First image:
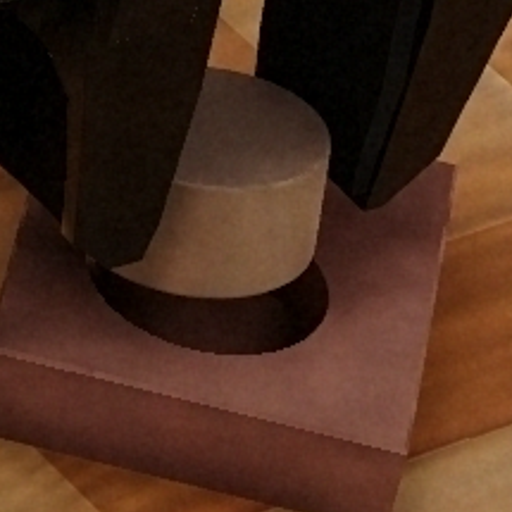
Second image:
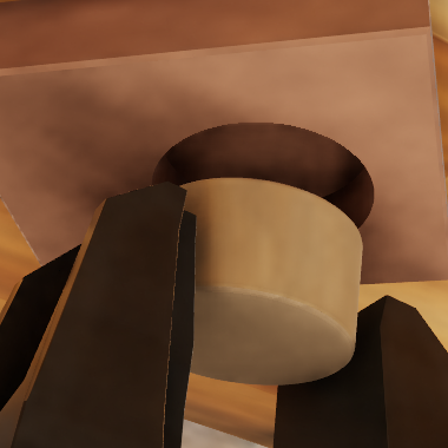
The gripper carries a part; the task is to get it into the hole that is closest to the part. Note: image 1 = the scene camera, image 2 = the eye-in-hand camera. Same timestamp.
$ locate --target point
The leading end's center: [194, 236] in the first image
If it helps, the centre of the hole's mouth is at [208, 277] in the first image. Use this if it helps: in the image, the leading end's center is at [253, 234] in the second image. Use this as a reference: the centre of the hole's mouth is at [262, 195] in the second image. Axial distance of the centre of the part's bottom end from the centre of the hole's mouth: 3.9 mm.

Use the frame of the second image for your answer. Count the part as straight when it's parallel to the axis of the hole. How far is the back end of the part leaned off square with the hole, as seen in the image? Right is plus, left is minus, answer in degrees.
-4°

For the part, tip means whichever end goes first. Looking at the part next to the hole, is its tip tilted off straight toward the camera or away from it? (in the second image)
Its tip is tilted off toward the camera.

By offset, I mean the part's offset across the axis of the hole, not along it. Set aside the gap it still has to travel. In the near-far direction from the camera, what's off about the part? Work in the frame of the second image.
It's too far from the camera.
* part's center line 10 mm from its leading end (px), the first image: [205, 159]
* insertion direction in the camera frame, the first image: [-0.22, 0.80, 0.56]
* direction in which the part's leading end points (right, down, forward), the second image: [0.13, -0.83, 0.54]
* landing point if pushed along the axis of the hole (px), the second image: [255, 208]
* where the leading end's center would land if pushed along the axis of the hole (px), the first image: [186, 264]
